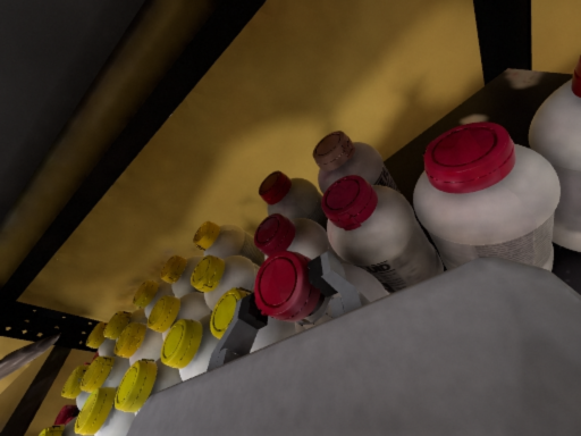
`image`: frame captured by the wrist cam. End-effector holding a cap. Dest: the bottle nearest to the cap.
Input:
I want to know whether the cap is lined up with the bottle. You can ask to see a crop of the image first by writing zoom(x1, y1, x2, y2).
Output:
zoom(220, 250, 340, 370)
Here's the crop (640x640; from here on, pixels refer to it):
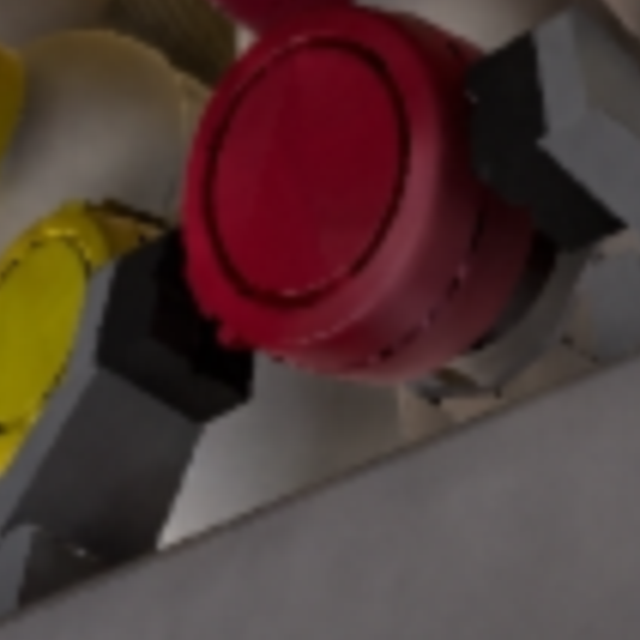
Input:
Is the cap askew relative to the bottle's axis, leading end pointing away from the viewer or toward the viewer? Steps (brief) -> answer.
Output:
Leading end at x=386, y=201
10 mm back along its center line: x=337, y=185
If it were straight, that would be at x=335, y=172
The difference has a component of 7.0 px toward the viewer
At about 5.52 px/mm, that's 7.0 / 5.52 = 1.3 mm
Its tail end leans asin(1.3 / 10) = 7° that way, so its leading end points away from the viewer
So: Away
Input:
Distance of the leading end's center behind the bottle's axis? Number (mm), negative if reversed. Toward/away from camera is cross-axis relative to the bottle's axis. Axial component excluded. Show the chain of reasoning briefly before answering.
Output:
Leading end at x=386, y=201, bottle at x=460, y=228
Gap along the axis ≈ 7.2 mm
Pushed straight on, it lands at x=420, y=220
Its miss has a component of 39.5 px away from the viewer
Scale that way ≈ 5.82 px/mm
Offset = 39.5 / 5.82 = 6.8 mm
So: 6.8
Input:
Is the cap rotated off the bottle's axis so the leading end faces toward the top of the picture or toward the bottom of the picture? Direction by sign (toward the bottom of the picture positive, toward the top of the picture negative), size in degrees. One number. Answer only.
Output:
-7
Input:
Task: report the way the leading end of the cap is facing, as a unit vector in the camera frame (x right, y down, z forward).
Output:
[0.60, 0.41, 0.68]
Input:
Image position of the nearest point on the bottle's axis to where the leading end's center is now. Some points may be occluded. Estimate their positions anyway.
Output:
x=426, y=208
